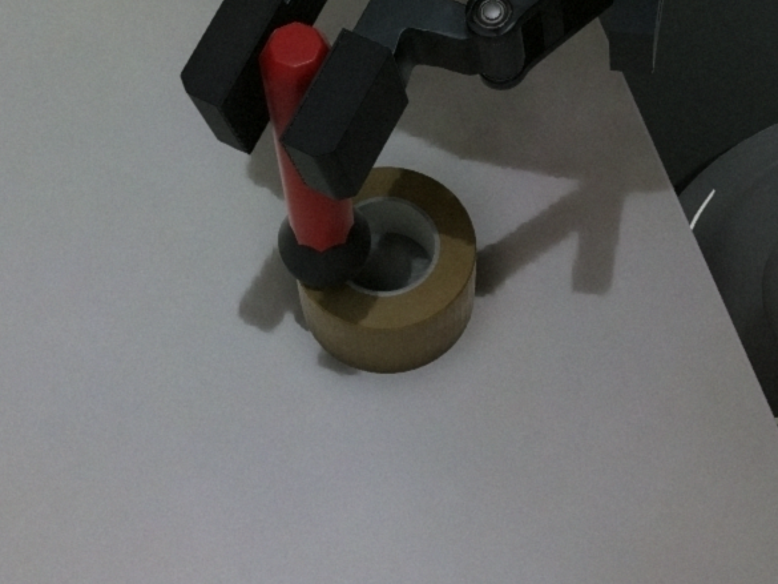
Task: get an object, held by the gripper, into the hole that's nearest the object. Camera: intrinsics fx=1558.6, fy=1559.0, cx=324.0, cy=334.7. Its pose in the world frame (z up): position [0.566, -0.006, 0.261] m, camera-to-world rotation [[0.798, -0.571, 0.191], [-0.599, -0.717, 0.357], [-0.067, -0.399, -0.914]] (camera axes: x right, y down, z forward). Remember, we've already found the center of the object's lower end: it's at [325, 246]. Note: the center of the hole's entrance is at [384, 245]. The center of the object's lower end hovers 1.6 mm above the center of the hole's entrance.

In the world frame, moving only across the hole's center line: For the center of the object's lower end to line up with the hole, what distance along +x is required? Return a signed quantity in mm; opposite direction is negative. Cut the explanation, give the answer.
+8.4

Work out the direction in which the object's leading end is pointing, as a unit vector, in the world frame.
[-0.01, -0.01, -1.00]

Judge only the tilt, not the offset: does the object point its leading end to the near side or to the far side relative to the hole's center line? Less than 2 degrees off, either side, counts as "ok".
ok

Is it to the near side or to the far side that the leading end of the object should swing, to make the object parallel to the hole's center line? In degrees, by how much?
Far side, 1 degree

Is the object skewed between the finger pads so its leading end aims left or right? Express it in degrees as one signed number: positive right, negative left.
-1

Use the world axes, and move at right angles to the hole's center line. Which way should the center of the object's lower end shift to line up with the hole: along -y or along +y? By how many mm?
-y, 5.6 mm
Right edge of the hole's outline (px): [434, 240]
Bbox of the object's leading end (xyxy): [279, 205, 371, 287]
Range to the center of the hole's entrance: 27.1 cm
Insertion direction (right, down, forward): [0.07, 0.40, 0.91]
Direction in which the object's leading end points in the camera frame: [0.07, 0.41, 0.91]
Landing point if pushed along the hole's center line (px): [325, 250]
